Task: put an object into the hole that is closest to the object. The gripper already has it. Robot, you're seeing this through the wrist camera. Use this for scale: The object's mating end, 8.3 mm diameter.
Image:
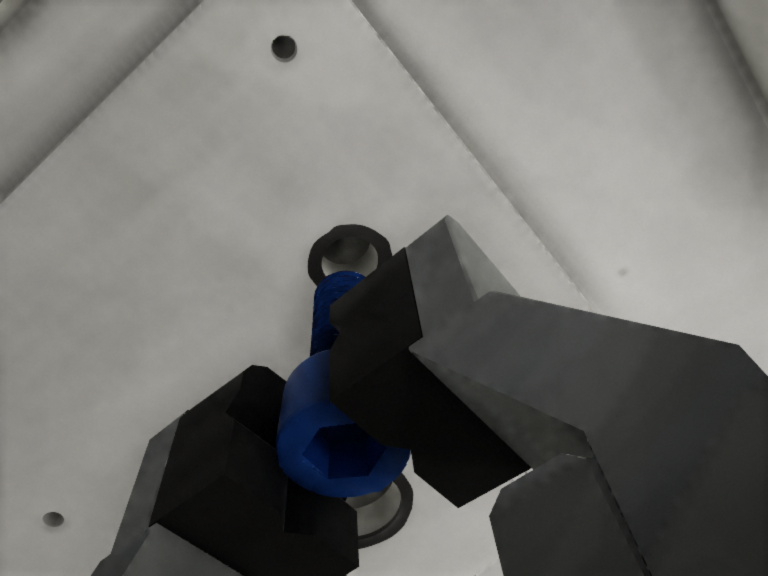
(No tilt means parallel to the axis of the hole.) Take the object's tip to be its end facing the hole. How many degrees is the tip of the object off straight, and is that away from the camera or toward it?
3°, toward the camera
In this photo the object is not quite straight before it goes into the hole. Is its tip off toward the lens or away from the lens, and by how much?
Toward the lens, 3°
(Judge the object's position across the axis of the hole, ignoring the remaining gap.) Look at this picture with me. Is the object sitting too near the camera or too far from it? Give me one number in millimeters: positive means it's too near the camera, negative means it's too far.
+1.6 mm
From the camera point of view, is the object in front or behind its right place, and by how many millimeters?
In front, 1.6 mm
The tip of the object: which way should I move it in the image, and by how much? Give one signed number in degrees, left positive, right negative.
7°
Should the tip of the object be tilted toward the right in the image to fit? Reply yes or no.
no
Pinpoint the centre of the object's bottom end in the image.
[345, 296]
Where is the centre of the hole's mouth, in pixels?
[350, 263]
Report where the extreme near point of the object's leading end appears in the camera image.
[338, 269]
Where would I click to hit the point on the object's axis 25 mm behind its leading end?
[341, 425]
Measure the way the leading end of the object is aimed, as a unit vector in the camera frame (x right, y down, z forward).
[-0.04, -0.50, 0.86]
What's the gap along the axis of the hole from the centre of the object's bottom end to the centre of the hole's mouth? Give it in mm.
13.5 mm
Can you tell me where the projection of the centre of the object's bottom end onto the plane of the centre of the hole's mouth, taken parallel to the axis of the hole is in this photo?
[336, 257]
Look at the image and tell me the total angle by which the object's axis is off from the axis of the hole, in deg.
8 deg
